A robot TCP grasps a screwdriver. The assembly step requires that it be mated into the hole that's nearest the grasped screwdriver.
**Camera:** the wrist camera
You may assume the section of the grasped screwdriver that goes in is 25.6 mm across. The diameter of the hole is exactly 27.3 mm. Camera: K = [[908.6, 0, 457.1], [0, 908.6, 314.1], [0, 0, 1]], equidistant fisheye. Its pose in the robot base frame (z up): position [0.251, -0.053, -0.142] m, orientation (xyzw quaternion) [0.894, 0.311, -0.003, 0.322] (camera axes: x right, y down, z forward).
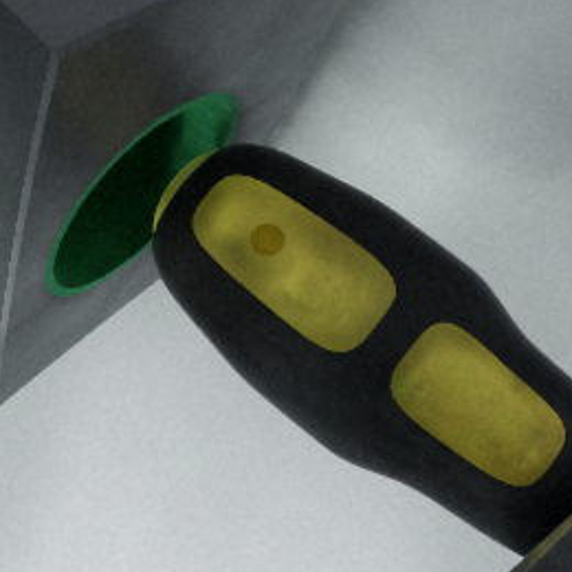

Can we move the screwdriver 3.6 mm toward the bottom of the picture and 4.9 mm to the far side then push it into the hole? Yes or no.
No. That move goes the wrong way. Tilt the screwdriver's tail end 5° toward the bottom of the picture, pivoting on its leading end. Shift the screwdriver 3.6 mm toward the bottom of the picture and 4.9 mm to the near side. Then slide it straight in.

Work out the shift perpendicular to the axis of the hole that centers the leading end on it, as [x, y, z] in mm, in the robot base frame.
[-1.4, 0.6, 5.9]

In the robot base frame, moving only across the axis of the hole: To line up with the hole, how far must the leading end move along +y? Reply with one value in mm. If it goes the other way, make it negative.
0.6

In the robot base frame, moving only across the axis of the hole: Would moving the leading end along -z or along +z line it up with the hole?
+z

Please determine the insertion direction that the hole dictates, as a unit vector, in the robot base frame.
[-0.97, 0.00, -0.22]

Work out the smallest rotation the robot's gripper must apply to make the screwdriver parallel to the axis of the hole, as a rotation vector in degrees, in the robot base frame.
[1, -2, -4]

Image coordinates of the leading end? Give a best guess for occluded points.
[177, 183]

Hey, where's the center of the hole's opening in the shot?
[144, 197]

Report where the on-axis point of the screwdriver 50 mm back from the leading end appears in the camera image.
[520, 451]

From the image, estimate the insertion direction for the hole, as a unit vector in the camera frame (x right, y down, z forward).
[-0.74, -0.68, -0.01]

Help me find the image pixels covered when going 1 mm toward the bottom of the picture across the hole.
9.0

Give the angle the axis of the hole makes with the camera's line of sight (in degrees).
71°

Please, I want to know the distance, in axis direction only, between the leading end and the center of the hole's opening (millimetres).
0.2 mm

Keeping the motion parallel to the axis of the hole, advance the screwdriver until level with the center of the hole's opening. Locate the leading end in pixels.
[176, 182]

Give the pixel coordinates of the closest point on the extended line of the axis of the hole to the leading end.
[146, 198]
